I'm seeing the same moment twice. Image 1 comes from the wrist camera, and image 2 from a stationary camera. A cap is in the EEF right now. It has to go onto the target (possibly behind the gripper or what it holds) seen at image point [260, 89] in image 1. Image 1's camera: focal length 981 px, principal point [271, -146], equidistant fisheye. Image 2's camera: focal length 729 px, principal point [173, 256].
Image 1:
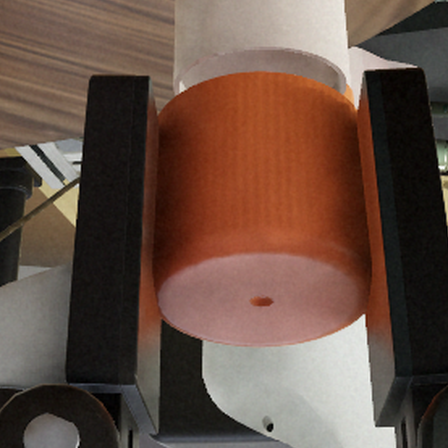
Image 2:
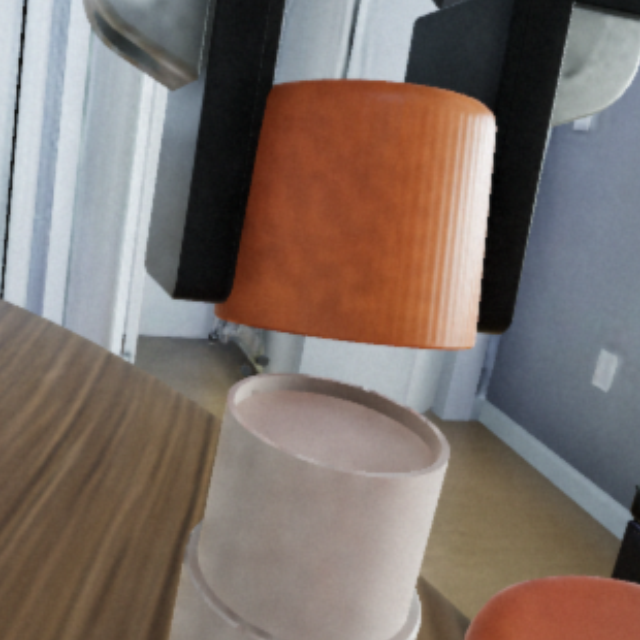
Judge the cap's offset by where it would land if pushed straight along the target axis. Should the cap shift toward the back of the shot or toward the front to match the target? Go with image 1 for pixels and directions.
Toward the back
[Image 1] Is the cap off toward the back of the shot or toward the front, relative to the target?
Toward the front
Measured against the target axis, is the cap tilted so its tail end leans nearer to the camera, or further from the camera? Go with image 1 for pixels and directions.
Nearer
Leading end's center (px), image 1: [259, 139]
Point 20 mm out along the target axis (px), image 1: [263, 225]
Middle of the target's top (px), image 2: [336, 417]
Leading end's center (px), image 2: [338, 329]
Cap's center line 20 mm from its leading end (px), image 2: [358, 148]
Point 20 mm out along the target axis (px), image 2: [376, 240]
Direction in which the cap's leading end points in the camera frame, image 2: [-0.11, 0.99, 0.00]
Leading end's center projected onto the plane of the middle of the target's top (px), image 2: [322, 403]
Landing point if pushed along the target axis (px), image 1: [257, 79]
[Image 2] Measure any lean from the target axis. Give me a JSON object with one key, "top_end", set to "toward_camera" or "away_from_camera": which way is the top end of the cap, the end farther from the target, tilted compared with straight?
{"top_end": "away_from_camera"}
